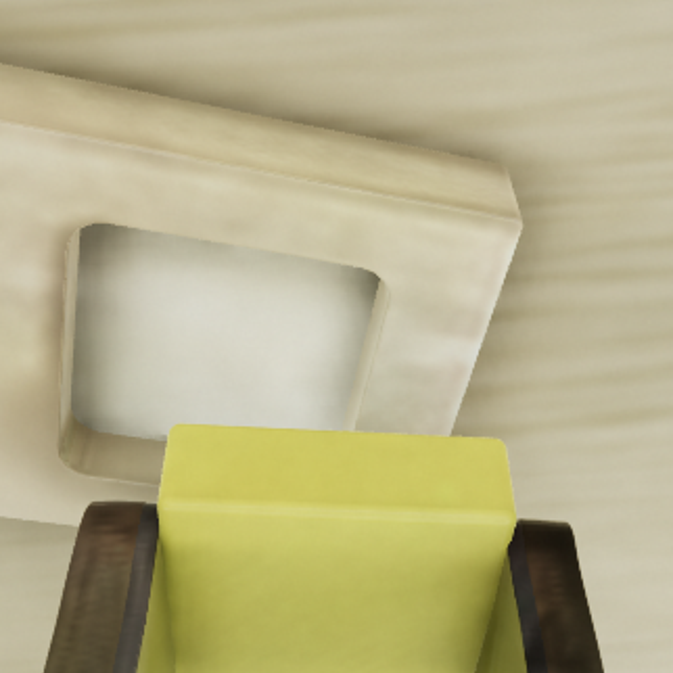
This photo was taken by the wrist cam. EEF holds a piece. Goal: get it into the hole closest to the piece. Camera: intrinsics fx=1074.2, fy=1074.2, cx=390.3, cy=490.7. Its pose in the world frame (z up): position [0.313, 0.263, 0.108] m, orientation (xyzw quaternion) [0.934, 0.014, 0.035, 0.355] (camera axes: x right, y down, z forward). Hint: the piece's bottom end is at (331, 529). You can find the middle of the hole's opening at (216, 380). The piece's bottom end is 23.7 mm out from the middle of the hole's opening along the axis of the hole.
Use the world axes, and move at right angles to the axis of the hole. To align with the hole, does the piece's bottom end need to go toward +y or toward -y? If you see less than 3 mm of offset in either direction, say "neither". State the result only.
neither
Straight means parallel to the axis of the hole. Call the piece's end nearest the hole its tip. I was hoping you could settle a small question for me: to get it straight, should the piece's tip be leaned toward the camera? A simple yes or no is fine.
No
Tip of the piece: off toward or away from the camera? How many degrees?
Toward, 5°
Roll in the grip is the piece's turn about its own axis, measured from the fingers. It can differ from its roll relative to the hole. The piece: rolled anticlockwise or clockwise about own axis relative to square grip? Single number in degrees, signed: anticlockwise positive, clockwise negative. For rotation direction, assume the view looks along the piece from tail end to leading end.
-1
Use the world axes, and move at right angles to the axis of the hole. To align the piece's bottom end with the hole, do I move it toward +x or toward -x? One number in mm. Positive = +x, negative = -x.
-13.3
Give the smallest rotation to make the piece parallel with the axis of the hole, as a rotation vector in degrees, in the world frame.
[-5, 1, 0]
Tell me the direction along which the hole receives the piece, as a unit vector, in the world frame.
[0.00, 0.00, -1.00]
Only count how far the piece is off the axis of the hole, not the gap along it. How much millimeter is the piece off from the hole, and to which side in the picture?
13.4 mm to the right
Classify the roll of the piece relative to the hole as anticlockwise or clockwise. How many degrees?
anticlockwise, 8 degrees
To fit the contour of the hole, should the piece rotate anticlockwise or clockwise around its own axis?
clockwise
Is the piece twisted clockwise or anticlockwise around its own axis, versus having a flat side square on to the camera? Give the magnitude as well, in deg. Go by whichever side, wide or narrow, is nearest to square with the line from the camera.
clockwise, 3 degrees
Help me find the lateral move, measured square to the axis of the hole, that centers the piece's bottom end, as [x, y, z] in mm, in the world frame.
[-13.3, 1.7, 0.0]
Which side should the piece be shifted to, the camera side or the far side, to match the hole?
The camera side, 0.9 mm.
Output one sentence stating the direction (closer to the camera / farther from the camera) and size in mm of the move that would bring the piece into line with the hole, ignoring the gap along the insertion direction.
Move it 0.9 mm closer to the camera.
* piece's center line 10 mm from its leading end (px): (331, 606)
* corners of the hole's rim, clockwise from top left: (67, 214), (398, 274), (333, 511), (55, 473)
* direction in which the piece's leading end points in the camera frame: [-0.03, -0.73, 0.69]
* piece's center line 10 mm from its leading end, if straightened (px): (332, 600)
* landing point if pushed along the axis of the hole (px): (328, 392)
